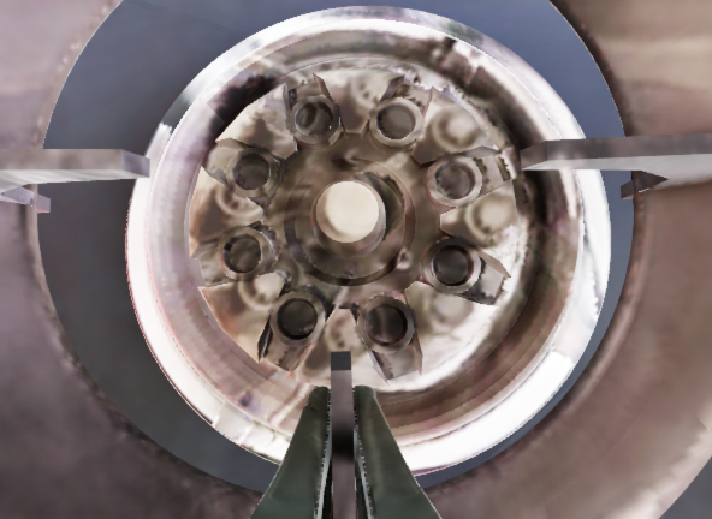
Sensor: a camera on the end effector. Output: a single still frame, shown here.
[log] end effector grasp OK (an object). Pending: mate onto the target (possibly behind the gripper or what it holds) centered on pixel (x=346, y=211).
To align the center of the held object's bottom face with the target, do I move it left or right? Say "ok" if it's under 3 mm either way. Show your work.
Bottom at [337, 200], target at [346, 211]
Gap along the axis ≈ 18.9 mm
Pushed straight on, it lands at [341, 213]
Its miss has a component of 5.8 px left
Scale that way ≈ 2.42 px/mm
Offset = 5.8 / 2.42 = 2.4 mm
Final answer: ok

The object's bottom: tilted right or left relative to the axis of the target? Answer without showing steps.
left

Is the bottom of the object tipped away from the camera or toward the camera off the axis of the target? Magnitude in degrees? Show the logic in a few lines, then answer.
If it were straight, the object would be seen about 18° from end-on
It's seen about 12° from end-on
Its rear end leans 18 - 12 = 6° toward the camera, so its bottom points away from the camera
Final answer: away, 6°

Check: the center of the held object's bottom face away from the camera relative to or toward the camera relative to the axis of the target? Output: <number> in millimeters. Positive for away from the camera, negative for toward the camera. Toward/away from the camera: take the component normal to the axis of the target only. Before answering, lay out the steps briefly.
Bottom at [337, 200], target at [346, 211]
Gap along the axis ≈ 18.9 mm
Pushed straight on, it lands at [341, 213]
Its miss has a component of 0.9 px toward the camera
Scale that way ≈ 2.34 px/mm
Offset = 0.9 / 2.34 = 0.4 mm
Final answer: -0.4
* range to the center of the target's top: 15.3 cm
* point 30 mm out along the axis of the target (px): [341, 187]
